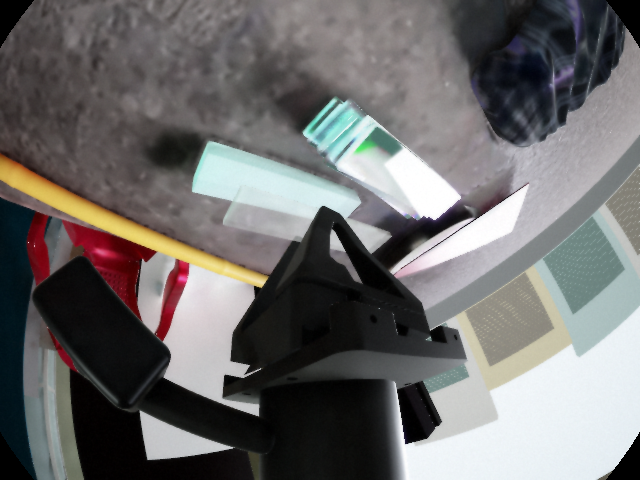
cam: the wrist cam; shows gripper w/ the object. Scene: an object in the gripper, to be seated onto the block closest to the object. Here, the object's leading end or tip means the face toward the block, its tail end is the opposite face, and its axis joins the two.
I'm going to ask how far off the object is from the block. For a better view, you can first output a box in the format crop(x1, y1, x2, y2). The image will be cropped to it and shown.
crop(110, 10, 500, 400)
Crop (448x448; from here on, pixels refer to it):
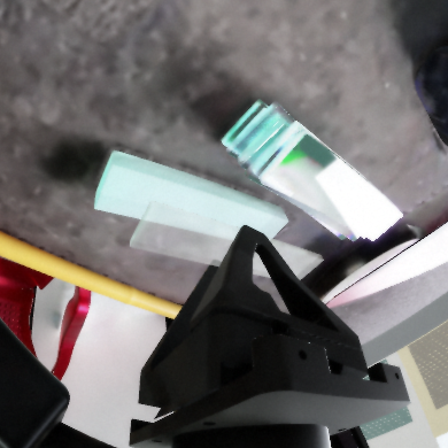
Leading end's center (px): (239, 248)
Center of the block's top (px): (202, 214)
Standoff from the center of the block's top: 24.2 mm
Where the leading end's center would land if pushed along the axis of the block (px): (228, 218)

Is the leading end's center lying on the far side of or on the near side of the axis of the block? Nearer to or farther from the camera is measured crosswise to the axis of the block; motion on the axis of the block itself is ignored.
Far side

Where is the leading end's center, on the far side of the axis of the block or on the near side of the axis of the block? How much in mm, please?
Far side, 10.4 mm

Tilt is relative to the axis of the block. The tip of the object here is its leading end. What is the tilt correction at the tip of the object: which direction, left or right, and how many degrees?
Left, 2°

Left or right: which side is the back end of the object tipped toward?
Left

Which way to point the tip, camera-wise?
Toward the camera.

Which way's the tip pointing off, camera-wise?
Away from the camera.
